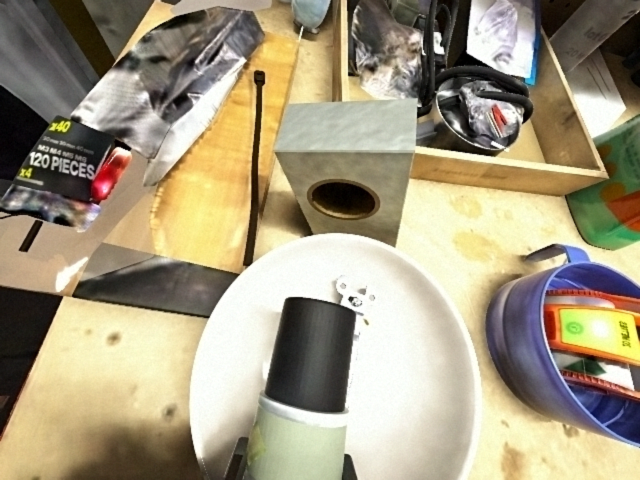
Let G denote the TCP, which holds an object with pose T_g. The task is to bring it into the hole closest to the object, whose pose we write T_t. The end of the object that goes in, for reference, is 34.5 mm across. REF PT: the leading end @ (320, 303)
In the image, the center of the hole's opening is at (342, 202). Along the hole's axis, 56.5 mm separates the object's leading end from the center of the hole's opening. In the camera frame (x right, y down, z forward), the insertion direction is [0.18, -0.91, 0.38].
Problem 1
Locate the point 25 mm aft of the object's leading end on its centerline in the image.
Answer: (310, 362)
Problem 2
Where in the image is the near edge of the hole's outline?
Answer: (346, 182)
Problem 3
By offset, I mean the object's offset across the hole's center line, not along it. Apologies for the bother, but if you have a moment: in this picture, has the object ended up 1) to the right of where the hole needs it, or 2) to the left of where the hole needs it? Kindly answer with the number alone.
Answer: 2
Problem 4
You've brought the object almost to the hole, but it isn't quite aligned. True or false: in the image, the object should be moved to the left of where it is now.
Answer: False
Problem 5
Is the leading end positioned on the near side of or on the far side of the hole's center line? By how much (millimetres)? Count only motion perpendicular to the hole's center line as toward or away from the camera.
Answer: 0 mm
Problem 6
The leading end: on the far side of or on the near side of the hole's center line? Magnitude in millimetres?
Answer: 0 mm
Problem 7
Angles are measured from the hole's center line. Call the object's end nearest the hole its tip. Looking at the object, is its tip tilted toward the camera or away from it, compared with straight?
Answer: toward
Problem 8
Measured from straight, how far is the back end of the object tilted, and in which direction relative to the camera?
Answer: 2°, away from the camera
